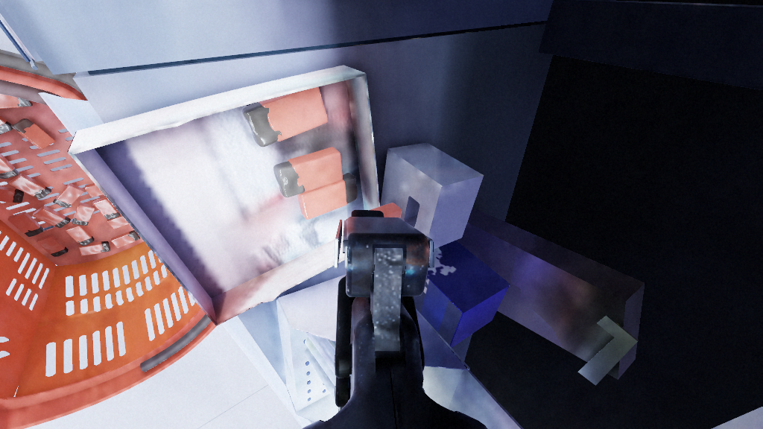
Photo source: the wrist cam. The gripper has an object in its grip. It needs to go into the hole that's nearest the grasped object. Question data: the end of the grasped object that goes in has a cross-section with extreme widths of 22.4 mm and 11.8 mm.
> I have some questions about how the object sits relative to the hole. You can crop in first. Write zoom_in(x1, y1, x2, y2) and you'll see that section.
zoom_in(350, 150, 450, 250)
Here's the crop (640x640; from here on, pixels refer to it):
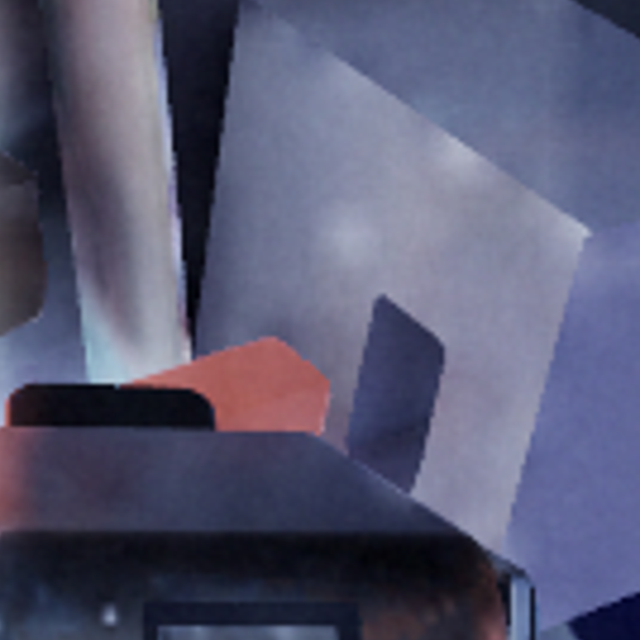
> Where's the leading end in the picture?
(293, 430)
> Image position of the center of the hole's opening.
(393, 401)
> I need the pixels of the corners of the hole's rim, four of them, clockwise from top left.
(375, 287), (448, 346), (410, 512), (343, 451)
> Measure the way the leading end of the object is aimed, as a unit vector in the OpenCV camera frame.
[0.79, -0.27, 0.54]
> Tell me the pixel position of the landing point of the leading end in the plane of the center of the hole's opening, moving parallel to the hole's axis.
(375, 405)
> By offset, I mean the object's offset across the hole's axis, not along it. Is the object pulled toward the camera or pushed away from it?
pushed
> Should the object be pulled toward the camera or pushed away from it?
pulled
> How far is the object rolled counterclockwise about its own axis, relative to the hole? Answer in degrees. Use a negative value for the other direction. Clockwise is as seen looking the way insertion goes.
0
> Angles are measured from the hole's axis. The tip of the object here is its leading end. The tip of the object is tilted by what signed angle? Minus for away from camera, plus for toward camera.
-3°
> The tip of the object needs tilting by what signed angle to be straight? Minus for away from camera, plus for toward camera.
+3°
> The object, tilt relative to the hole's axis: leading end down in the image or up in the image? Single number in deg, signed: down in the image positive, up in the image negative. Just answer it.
-3
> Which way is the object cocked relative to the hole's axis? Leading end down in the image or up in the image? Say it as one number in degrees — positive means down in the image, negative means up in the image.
-3
